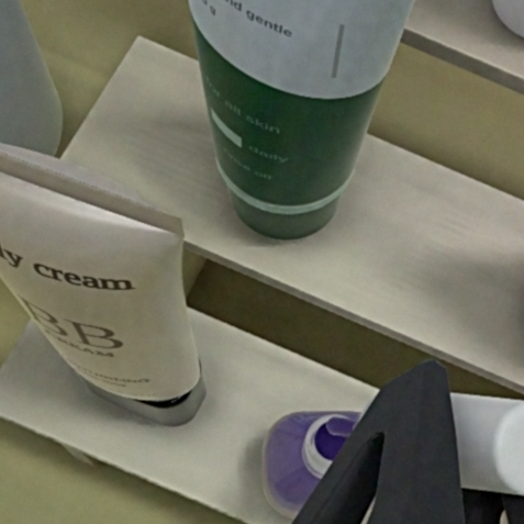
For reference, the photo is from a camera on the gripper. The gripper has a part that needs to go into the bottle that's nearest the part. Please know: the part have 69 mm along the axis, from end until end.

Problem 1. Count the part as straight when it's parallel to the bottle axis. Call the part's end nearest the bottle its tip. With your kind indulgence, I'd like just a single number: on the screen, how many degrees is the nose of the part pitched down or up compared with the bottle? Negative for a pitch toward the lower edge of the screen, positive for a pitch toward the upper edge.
+14°

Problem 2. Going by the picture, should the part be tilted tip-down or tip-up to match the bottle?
tip-down

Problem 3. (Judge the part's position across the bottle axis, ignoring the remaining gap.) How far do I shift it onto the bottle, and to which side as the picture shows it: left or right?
0.9 mm to the right

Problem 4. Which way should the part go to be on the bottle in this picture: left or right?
right

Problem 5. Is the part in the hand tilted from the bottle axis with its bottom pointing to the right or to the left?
left

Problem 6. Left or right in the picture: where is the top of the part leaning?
Right

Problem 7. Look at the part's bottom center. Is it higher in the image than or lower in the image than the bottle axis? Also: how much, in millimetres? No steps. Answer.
higher, 2.8 mm

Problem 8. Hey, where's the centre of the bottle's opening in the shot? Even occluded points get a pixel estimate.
(335, 440)

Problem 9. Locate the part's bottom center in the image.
(332, 425)

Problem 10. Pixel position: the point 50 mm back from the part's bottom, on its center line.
(462, 440)

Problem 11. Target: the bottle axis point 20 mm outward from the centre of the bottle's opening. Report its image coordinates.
(342, 419)

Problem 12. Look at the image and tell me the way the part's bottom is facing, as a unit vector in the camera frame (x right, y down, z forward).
[-0.50, 0.03, 0.87]

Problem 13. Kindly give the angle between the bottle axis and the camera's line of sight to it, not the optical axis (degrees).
12°

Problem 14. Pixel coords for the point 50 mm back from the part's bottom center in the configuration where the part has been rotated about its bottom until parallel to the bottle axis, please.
(352, 357)

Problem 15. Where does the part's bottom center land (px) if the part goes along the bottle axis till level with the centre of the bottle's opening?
(331, 427)

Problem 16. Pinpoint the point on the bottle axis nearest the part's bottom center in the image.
(336, 437)

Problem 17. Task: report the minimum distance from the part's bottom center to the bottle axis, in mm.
2.9 mm
